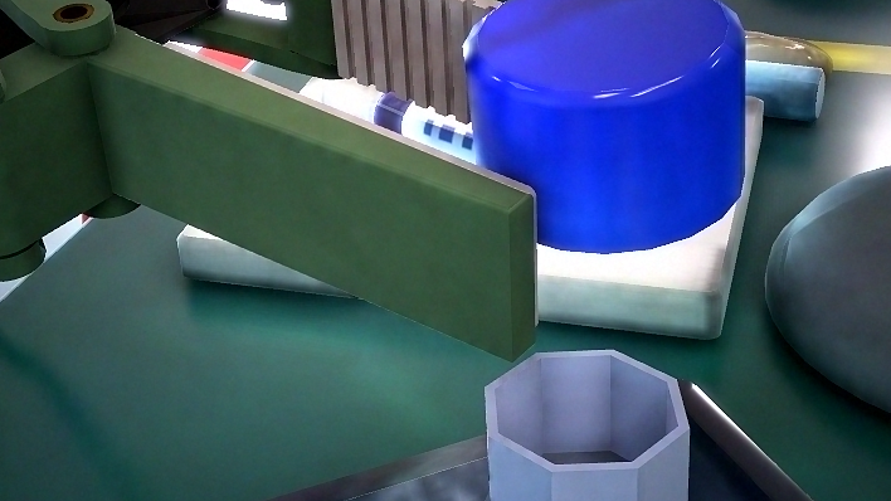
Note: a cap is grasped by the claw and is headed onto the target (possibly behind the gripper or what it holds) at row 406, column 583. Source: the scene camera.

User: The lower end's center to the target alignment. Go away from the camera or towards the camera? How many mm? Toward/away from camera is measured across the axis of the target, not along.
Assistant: towards, 5.7 mm

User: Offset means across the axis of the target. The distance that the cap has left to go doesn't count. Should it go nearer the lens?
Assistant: Yes

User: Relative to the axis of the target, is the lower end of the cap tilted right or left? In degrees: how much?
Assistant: right, 3°

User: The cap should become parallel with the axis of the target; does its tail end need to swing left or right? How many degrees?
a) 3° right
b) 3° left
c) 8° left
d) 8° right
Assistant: a

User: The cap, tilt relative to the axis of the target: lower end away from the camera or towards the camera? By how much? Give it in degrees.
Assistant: away, 5°

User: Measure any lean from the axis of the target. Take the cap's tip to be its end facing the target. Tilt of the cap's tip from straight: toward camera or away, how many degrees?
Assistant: Away, 5°

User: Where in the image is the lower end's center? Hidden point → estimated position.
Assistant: (608, 175)

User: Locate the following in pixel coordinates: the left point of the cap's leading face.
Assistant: (477, 181)

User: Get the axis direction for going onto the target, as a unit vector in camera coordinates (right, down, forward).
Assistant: [0.08, 0.89, 0.46]

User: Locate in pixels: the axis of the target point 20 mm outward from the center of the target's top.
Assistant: (582, 283)

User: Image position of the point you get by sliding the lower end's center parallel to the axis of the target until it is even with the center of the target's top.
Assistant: (609, 382)

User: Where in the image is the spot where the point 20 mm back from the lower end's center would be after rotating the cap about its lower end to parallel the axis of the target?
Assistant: (608, 34)
